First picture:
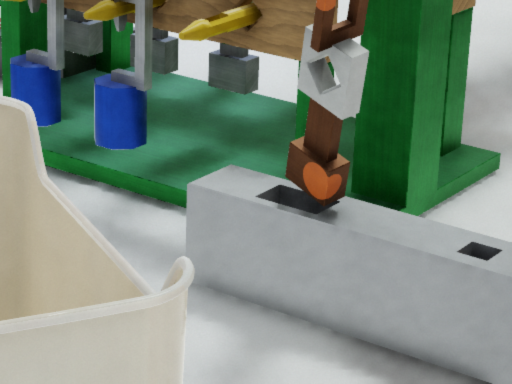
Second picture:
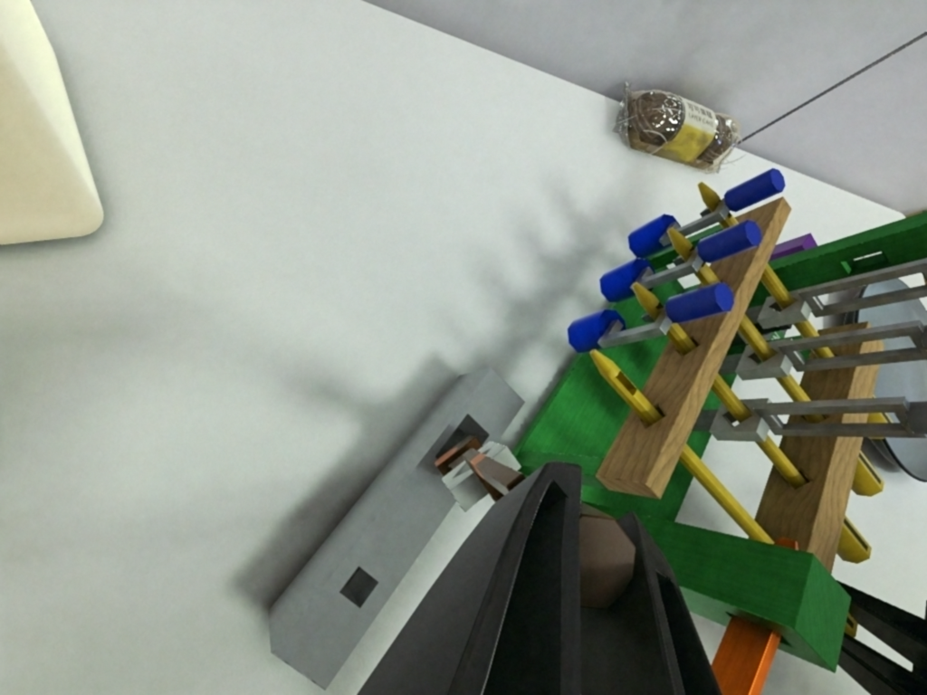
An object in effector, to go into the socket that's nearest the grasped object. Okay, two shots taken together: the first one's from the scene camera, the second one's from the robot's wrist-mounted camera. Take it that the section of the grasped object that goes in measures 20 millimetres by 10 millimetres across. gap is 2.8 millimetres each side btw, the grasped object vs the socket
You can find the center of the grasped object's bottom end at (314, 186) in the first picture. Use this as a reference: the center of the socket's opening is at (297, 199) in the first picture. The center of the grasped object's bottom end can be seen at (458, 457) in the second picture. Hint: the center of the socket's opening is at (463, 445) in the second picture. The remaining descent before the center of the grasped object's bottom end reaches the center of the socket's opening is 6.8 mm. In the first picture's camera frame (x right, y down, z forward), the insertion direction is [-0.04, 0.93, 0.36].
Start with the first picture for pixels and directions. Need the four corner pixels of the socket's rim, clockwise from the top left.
(254, 196), (279, 184), (340, 201), (316, 214)
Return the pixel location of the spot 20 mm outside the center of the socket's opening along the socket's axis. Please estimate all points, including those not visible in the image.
(300, 144)
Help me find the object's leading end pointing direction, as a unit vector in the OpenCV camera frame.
[-0.10, 0.78, 0.62]
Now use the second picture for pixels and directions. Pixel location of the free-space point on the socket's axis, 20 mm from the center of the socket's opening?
(484, 447)
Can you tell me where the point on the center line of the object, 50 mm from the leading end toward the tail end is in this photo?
(480, 474)
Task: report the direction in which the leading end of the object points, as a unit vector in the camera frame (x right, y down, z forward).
[-0.15, 0.15, 0.98]
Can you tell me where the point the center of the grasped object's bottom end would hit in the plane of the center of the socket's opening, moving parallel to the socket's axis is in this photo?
(452, 456)
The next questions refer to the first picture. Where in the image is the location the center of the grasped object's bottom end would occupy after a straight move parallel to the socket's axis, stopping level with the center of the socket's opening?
(313, 205)
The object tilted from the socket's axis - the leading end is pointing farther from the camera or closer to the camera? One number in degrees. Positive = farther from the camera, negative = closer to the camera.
17
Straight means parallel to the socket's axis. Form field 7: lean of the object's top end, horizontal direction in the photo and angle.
Right, 4°
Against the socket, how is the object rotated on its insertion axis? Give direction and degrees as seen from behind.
Clockwise 13°
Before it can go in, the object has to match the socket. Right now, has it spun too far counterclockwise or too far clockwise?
clockwise
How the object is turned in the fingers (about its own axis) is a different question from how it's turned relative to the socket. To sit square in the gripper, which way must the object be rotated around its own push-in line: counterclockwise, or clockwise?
It must be rotated counterclockwise, by 13 degrees.
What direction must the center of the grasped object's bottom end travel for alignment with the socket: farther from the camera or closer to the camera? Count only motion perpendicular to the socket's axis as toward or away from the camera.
Farther
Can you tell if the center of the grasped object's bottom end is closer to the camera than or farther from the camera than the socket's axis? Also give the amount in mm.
Closer, 5.0 mm
